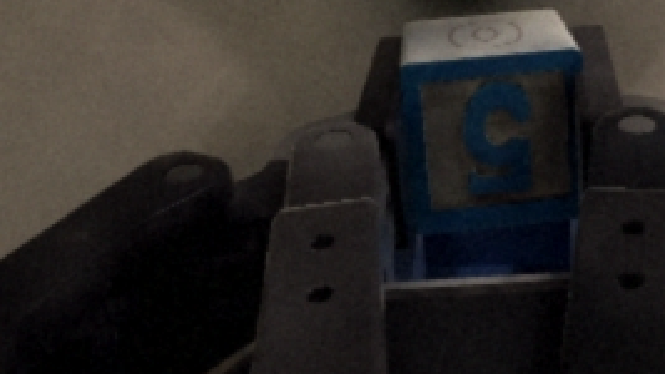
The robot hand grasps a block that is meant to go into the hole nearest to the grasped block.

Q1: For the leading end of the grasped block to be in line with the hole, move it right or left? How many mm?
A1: 0.3 mm left
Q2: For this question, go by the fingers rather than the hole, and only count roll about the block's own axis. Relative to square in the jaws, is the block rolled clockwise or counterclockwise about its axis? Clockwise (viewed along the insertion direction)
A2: counterclockwise
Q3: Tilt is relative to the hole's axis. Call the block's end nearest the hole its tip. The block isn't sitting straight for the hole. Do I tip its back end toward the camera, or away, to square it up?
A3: Toward
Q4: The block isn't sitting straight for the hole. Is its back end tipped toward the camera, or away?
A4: Away
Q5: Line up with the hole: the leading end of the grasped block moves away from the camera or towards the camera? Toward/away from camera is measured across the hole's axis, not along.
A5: away
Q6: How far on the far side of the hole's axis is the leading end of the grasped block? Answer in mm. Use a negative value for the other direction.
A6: -2.6
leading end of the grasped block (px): (497, 192)
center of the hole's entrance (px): (496, 247)
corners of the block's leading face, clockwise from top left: (417, 170), (565, 155), (590, 218), (415, 237)
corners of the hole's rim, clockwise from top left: (420, 200), (571, 196), (585, 303), (409, 308)
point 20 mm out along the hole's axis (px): (494, 161)
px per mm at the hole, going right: 5.2
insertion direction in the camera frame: [0.02, 0.87, 0.50]
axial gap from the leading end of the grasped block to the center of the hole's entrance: 14.9 mm
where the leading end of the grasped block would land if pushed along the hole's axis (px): (498, 256)
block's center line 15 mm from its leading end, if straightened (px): (494, 122)
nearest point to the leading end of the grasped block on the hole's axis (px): (494, 184)
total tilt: 13.0°
